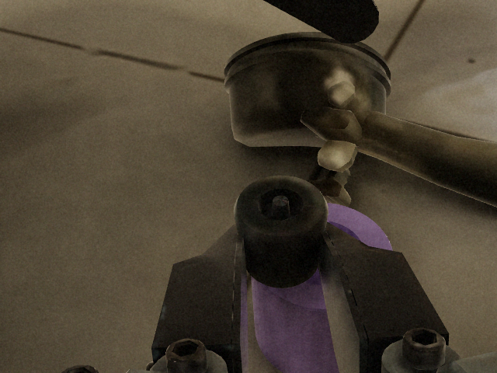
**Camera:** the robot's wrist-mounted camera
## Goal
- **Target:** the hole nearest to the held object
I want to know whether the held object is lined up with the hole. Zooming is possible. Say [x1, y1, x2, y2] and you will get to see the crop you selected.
[120, 83, 410, 373]
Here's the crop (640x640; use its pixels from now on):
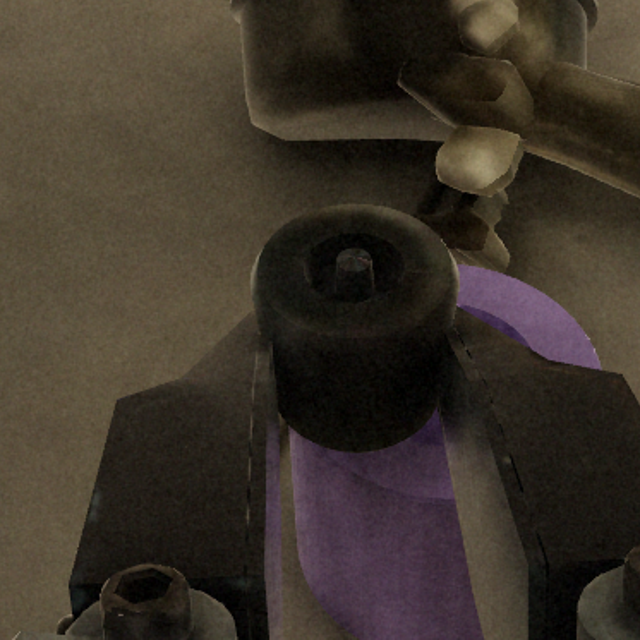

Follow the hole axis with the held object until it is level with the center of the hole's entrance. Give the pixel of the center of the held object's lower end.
(357, 470)

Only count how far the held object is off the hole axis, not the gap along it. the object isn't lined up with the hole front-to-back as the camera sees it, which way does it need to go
back, away from the camera

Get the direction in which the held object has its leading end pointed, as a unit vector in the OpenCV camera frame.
[0.05, 0.75, 0.66]

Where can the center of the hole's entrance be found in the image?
(443, 370)

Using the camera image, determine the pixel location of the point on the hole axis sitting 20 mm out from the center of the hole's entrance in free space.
(449, 251)

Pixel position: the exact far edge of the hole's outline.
(442, 302)

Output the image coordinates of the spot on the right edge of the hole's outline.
(539, 373)

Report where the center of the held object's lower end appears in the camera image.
(356, 394)

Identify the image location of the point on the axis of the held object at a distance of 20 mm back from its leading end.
(354, 258)

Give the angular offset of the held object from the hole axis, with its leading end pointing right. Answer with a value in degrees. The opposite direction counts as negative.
0

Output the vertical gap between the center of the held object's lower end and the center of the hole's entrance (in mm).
13 mm

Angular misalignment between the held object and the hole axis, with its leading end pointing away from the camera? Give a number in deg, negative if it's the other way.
0

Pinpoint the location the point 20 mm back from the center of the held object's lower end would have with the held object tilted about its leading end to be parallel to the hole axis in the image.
(354, 259)

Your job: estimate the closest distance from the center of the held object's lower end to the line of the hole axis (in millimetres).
18 mm
